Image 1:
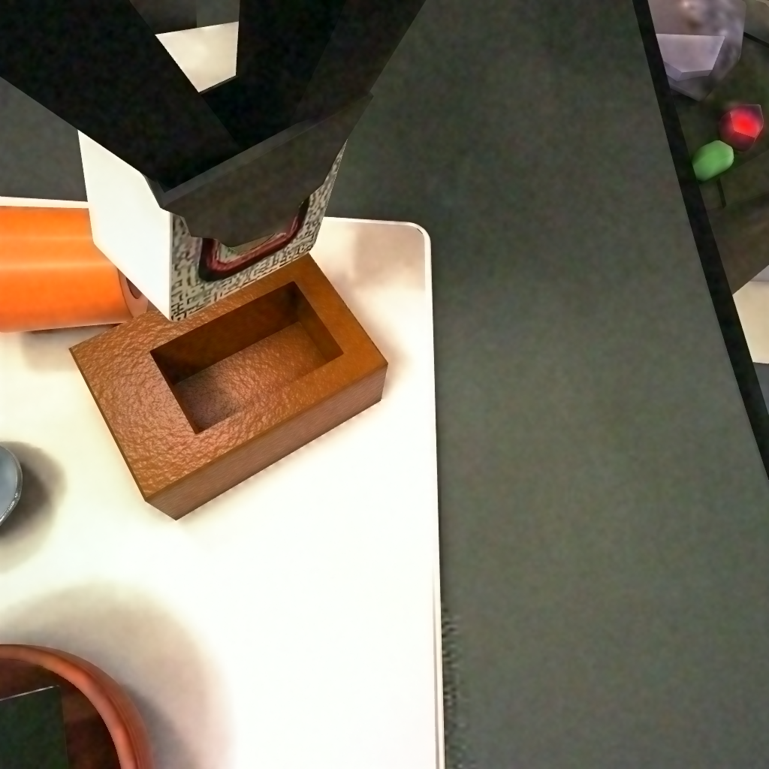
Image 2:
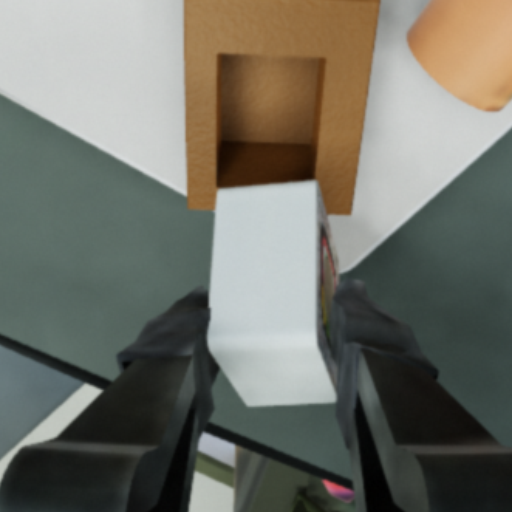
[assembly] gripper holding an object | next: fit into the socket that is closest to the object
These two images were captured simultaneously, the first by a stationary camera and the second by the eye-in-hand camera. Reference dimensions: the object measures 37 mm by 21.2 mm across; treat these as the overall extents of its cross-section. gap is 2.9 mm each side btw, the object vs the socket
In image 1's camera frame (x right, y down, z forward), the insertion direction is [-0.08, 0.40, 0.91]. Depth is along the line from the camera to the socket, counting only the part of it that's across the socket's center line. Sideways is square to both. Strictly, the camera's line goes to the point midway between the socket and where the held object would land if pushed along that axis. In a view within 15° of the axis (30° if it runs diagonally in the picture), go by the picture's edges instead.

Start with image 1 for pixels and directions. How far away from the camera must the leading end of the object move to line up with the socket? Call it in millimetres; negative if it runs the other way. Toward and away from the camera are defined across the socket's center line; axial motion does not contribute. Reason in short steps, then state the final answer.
Image 1: leading end at x=213, y=251, socket at x=248, y=352
Image 2: leading end at x=282, y=224, socket at x=268, y=126
Let g be the gap along the axis, d the offset away from image 1's camera, and s the offset to the right in image 1
s ≈ -0.3 mm
In image 1 it looks 21.3 mm out along the axis: 0.47 g + 0.88 d = 21.3
In image 2 it looks 3.8 mm across the axis (right is positive): 0.97 d - 0.23 s = 3.8
Solving: g = 38.1 mm, d = 3.8 mm
Answer: -3.8
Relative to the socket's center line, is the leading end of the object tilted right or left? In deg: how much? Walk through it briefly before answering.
Leading end at x=213, y=251
30 mm back along its center line: x=227, y=115
If it were straight, that would be at x=171, y=127
The difference has a component of 57.4 px right
At about 6.63 px/mm, that's 57.4 / 6.63 = 8.7 mm
Its rear end leans asin(8.7 / 30) = 17° that way, so its leading end points left
Answer: left, 17 degrees
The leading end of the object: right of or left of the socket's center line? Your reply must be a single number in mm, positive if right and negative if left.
-0.3
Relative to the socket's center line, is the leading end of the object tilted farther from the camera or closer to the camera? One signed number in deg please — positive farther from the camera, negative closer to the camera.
-3
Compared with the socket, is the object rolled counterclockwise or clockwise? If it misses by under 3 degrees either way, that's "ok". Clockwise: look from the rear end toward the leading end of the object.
counterclockwise
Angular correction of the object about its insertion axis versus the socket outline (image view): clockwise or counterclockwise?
clockwise
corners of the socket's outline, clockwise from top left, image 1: x=148, y=351, x=293, y=280, x=344, y=353, x=195, y=435
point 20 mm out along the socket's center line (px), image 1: x=235, y=312
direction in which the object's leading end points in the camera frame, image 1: [-0.32, 0.52, 0.79]
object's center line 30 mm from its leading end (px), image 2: x=279, y=346
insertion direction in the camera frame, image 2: [-0.02, -0.69, 0.72]
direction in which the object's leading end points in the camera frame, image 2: [0.01, -0.87, 0.49]
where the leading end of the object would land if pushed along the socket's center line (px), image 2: x=282, y=128
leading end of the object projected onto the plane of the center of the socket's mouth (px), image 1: x=243, y=340
